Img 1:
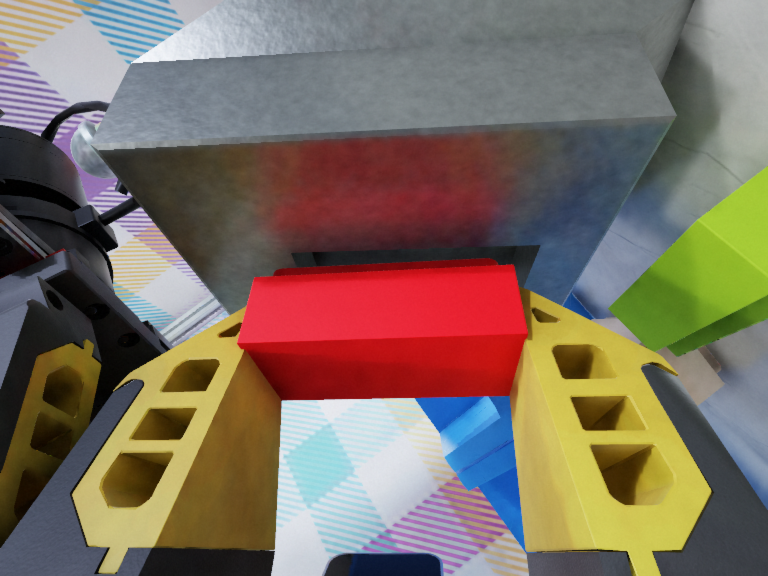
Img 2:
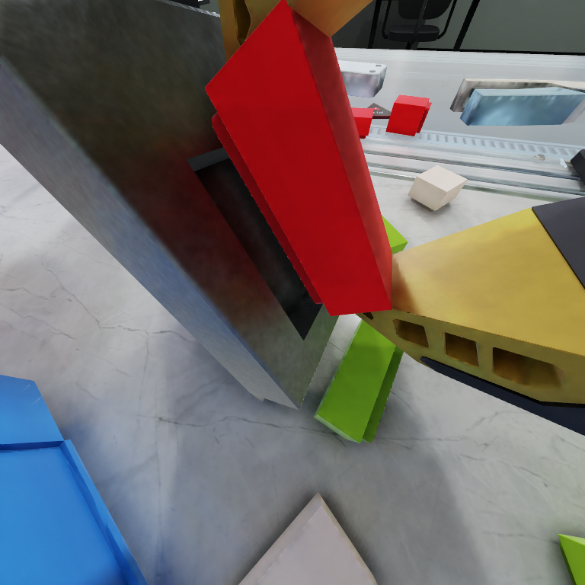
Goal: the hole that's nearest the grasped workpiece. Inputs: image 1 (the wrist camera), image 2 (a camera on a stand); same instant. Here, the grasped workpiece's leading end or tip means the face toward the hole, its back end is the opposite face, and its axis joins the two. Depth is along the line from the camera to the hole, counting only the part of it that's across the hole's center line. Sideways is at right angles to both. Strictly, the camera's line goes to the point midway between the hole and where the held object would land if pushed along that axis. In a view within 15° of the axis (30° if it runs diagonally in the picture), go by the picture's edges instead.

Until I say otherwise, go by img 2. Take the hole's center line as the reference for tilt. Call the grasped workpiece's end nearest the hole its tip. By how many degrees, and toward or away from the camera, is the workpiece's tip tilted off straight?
7 degrees, toward the camera.
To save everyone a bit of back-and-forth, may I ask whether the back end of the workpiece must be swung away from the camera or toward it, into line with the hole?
Toward
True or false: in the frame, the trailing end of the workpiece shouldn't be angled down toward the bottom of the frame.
False
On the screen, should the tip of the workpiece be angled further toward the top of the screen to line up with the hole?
Yes
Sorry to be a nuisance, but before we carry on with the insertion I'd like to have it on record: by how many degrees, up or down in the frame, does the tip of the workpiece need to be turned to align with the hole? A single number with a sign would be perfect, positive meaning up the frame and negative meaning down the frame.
+2°
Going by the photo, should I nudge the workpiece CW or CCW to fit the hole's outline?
Nudge it 2° CW.
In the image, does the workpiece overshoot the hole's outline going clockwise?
No.
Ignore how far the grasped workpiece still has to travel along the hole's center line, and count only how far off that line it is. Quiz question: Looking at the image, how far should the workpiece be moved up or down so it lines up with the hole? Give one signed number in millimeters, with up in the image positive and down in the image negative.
-8.1 mm
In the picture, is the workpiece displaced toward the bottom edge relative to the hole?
No
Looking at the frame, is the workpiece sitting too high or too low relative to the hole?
Too high
